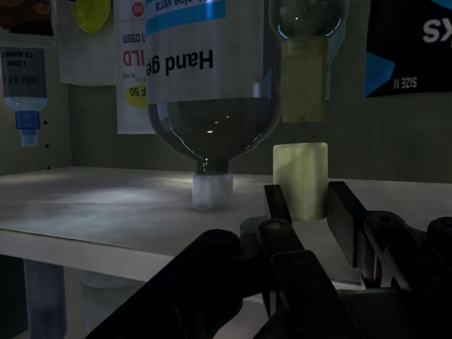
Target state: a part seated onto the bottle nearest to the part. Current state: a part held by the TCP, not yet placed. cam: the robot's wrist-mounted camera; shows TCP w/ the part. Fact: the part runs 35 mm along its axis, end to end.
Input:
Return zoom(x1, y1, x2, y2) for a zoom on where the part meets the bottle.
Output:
zoom(210, 90, 360, 240)
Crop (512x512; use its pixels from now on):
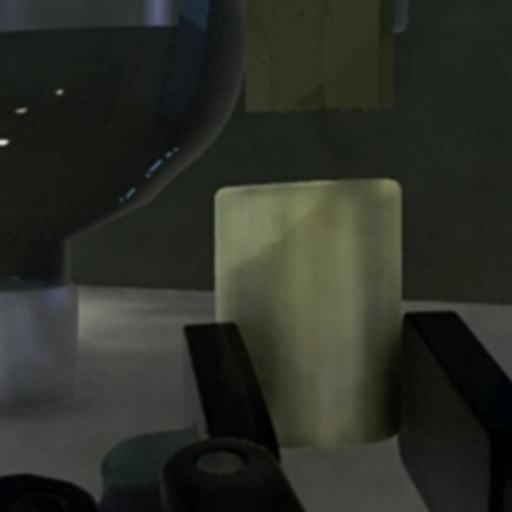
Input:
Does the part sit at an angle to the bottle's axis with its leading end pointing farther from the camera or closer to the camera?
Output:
Farther
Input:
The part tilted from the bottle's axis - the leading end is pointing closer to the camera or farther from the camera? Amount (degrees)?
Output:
3.6° farther
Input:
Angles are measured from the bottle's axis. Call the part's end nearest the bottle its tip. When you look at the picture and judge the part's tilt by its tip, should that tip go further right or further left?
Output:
The tip should go further right.
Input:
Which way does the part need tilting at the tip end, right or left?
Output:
Right
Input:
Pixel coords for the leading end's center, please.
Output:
(305, 183)
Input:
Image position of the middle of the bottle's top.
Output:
(318, 110)
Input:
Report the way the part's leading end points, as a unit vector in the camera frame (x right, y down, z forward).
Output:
[-0.05, -1.00, -0.04]
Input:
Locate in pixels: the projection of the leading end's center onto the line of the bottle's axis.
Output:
(317, 179)
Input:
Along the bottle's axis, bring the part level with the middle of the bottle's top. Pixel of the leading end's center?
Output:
(307, 109)
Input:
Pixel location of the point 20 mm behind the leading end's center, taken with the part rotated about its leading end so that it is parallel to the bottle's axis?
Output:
(303, 328)
